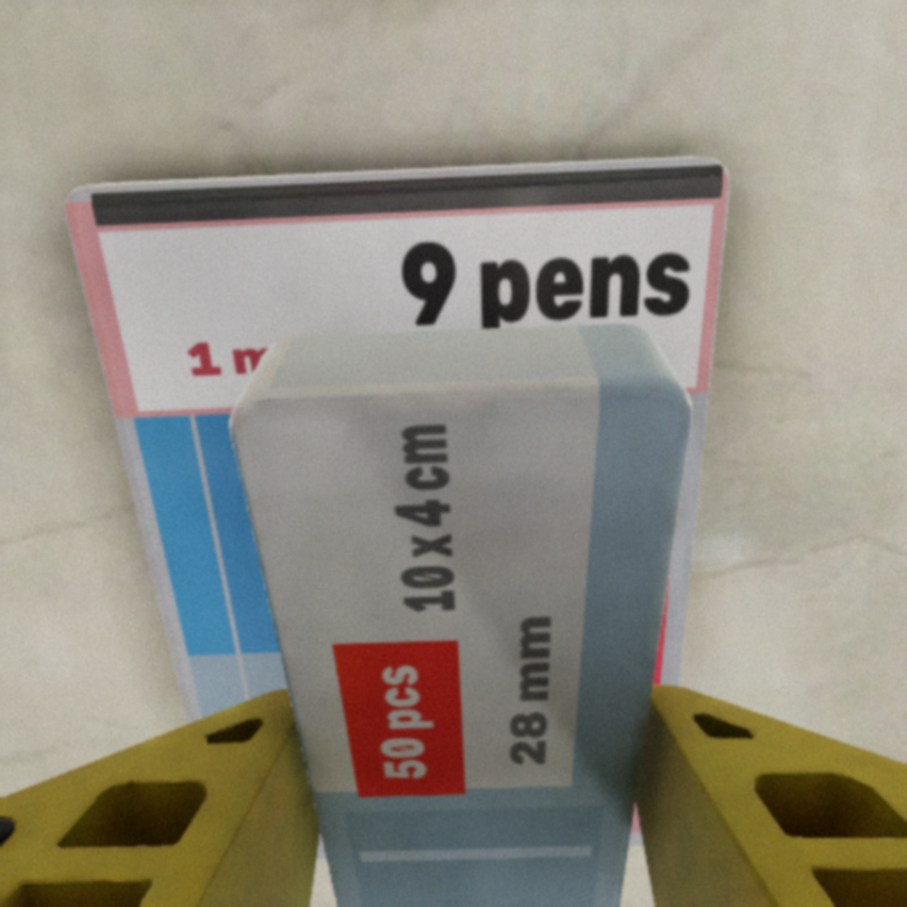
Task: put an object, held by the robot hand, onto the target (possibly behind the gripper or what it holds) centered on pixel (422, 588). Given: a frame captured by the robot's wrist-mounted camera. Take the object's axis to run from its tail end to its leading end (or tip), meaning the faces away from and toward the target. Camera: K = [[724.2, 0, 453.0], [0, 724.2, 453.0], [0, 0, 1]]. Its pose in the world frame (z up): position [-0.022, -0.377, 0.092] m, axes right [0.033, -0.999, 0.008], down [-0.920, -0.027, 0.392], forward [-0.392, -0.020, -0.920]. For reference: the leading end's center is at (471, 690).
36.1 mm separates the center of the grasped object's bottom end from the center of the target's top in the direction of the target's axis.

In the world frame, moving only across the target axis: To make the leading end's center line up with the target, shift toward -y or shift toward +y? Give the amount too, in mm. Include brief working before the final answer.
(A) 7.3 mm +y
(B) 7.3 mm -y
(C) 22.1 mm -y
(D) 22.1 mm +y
Move to the right ≈ -7.5 mm, along [0.02, -1.00, 0.00]
Move away from the viewer ≈ 8.6 mm, along [-1.00, -0.02, 0.00]
y: -7.5 × -1.0 + 8.6 × -0.02 = 7.3 mm
Answer: A
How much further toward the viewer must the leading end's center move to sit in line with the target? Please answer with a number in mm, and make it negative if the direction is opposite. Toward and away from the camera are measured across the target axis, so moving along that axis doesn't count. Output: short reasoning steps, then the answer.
Leading end at (471, 690), target at (422, 588)
Gap along the axis ≈ 36.1 mm
Pushed straight on, it lands at (464, 547)
Its miss has a component of 41.3 px toward the viewer
Scale that way ≈ 4.83 px/mm
Offset = 41.3 / 4.83 = 8.6 mm
Answer: -8.6
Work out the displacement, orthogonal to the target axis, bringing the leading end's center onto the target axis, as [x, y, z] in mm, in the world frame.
[-8.7, 7.3, 0.0]
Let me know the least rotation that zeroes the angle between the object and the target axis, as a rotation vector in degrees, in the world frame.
[0, 8, 0]
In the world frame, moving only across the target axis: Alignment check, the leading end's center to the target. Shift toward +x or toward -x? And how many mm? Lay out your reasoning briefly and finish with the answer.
Move to the right ≈ -7.5 mm, along [0.02, -1.00, 0.00]
Move away from the viewer ≈ 8.6 mm, along [-1.00, -0.02, 0.00]
x: -7.5 × 0.02 + 8.6 × -1.0 = -8.8 mm
Answer: 8.8 mm -x
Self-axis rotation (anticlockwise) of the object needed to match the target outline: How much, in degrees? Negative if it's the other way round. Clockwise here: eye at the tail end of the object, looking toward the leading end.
0
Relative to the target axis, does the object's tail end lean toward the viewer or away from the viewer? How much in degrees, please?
8° away
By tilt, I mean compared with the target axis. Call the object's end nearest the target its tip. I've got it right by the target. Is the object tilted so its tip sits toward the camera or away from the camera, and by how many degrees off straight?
Tip toward the camera, 8°
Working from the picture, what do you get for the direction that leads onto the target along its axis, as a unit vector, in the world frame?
[0.00, 0.00, -1.00]
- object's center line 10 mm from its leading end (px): (473, 757)
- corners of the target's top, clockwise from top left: (53, 189), (736, 158), (664, 851), (217, 867)
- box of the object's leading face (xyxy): [256, 316, 660, 901]
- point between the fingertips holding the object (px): (472, 718)
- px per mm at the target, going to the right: 5.6
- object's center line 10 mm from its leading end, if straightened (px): (473, 749)
